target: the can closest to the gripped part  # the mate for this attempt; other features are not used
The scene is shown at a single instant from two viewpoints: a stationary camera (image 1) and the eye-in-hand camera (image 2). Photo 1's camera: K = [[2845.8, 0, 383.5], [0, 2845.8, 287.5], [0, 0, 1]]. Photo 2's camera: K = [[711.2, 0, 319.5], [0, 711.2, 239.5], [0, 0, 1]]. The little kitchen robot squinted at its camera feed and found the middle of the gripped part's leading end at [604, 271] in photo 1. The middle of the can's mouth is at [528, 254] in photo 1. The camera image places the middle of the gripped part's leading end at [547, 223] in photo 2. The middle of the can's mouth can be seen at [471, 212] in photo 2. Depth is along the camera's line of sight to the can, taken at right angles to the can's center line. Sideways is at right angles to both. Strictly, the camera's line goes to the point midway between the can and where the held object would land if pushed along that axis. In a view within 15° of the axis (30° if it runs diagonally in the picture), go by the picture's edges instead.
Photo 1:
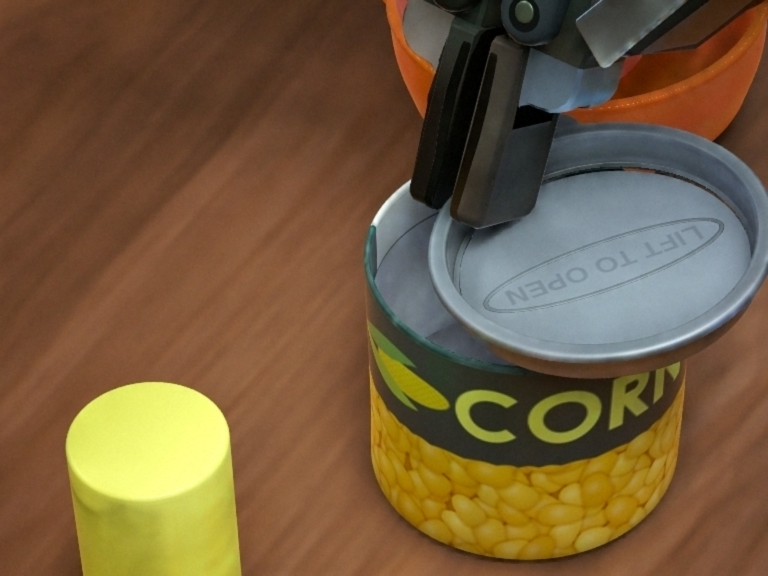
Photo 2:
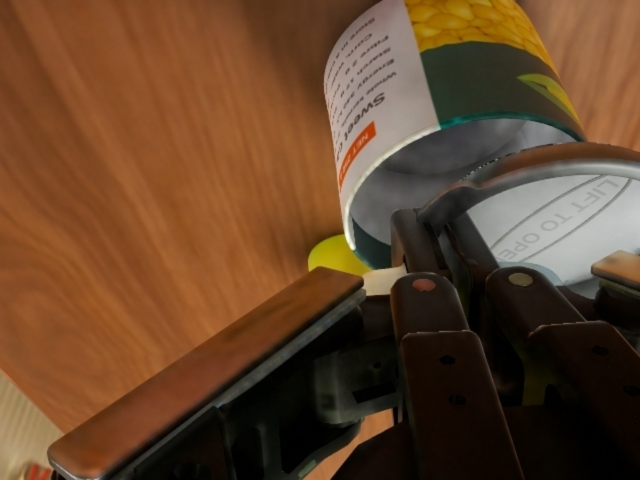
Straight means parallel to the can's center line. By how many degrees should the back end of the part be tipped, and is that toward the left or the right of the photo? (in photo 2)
7°, toward the right.

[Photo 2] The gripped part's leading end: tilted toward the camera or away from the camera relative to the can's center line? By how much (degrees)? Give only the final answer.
toward, 1°
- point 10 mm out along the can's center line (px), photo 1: [529, 216]
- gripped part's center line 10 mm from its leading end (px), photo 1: [600, 232]
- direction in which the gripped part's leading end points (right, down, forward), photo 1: [0.14, 0.74, 0.66]
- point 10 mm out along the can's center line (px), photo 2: [480, 243]
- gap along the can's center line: 5.3 mm
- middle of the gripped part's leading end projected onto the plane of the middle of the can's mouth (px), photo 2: [541, 207]
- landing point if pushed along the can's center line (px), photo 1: [603, 291]
